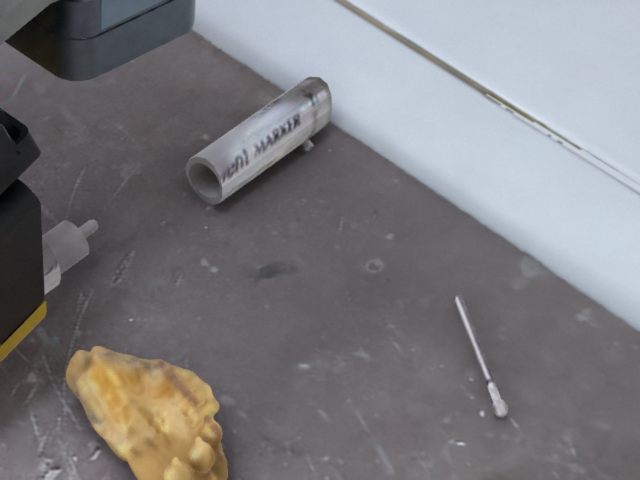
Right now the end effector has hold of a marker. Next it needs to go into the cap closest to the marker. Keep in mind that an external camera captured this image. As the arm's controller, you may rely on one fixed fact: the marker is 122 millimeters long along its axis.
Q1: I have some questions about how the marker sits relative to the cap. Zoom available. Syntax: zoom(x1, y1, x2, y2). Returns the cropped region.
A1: zoom(0, 80, 300, 380)
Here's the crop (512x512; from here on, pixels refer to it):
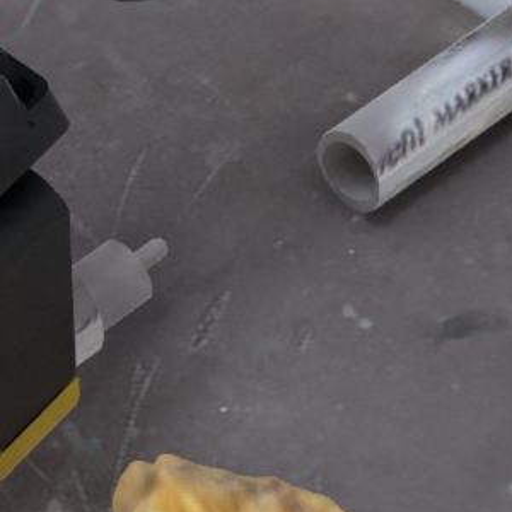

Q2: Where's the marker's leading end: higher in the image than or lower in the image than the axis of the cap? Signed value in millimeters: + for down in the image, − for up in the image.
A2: -7.3

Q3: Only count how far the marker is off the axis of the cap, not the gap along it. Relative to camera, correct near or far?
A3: Far

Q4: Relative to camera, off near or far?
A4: Near

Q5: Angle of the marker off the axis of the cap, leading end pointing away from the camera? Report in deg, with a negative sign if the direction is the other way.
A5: 0.0
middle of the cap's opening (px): [349, 170]
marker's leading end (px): [164, 243]
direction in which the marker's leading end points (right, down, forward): [0.69, -0.54, 0.49]
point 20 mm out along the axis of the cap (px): [256, 235]
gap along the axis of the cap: 35.3 mm
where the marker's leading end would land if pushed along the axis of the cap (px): [330, 128]
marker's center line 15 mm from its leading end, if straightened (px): [91, 294]
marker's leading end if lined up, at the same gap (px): [184, 286]
